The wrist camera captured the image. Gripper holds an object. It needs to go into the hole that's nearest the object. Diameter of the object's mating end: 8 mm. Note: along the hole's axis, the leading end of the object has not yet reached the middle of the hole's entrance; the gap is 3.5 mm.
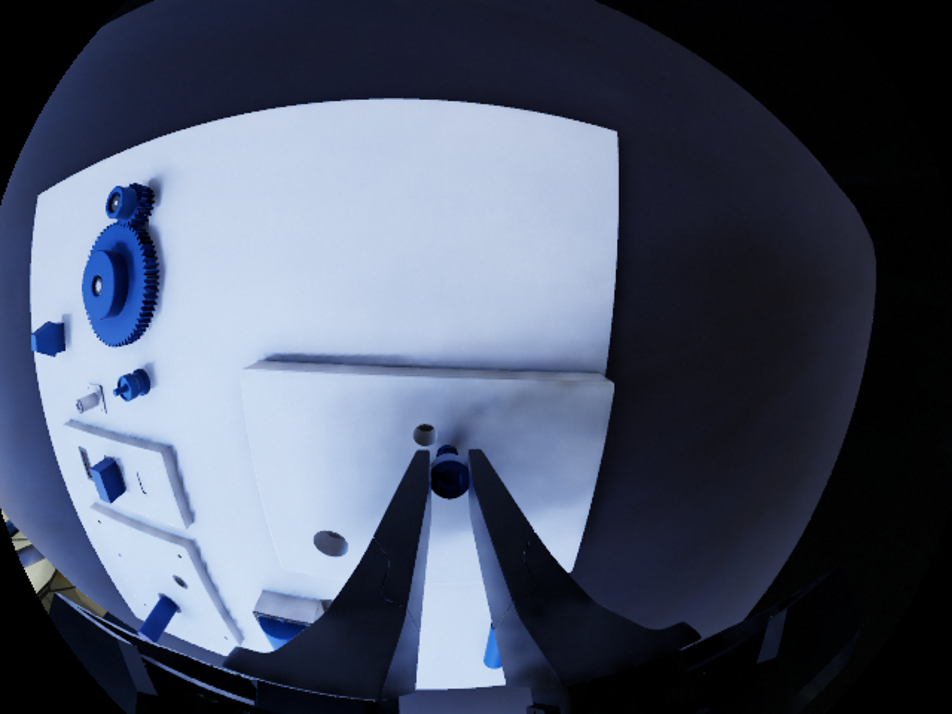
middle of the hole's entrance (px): (425, 435)
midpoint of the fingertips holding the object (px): (445, 458)
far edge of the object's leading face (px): (447, 464)
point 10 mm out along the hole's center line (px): (424, 447)
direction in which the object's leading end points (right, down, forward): [-0.11, 0.01, 0.99]
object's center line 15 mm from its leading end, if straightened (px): (449, 474)
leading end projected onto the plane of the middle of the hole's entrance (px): (446, 450)

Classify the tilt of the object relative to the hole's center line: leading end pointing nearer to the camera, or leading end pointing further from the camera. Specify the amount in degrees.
12° further

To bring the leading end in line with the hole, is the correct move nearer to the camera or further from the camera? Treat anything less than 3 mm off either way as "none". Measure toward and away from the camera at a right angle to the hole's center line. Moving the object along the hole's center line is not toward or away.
nearer

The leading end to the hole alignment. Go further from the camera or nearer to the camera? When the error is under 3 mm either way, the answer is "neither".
nearer
